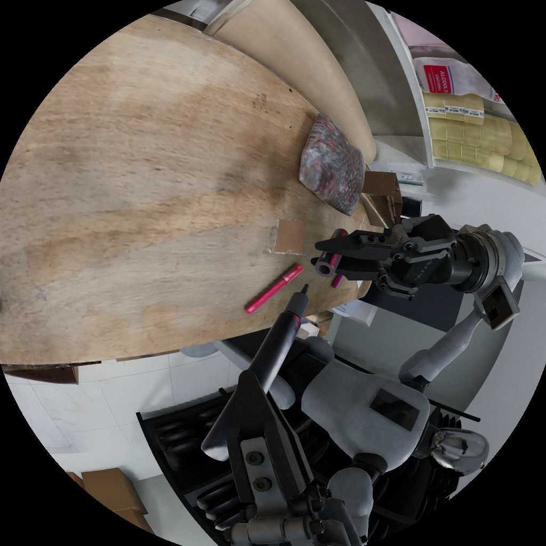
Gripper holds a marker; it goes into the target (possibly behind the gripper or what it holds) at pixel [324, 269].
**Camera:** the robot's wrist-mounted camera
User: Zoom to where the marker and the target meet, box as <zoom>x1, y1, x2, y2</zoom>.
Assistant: <zoom>260, 260, 360, 360</zoom>
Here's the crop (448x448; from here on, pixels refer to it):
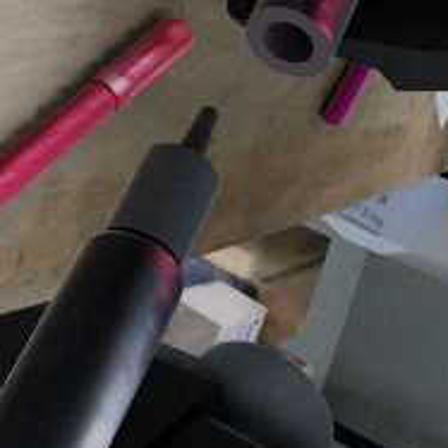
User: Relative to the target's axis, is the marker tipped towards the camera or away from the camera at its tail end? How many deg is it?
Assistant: 4 deg towards
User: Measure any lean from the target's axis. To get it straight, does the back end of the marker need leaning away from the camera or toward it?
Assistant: Away from the camera
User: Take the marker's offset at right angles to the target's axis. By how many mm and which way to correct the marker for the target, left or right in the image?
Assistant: 5.6 mm right
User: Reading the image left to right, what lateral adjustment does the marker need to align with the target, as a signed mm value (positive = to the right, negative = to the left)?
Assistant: +5.6 mm
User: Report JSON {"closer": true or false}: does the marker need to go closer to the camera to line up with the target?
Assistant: {"closer": false}
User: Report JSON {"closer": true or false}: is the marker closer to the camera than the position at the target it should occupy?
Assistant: {"closer": true}
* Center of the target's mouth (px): (288, 42)
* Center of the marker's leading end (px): (209, 111)
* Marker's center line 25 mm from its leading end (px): (146, 241)
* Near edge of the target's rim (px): (297, 26)
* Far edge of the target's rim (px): (279, 58)
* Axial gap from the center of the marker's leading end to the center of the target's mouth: 20.5 mm
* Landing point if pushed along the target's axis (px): (259, 22)
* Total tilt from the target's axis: 5 deg
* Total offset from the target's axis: 5.7 mm
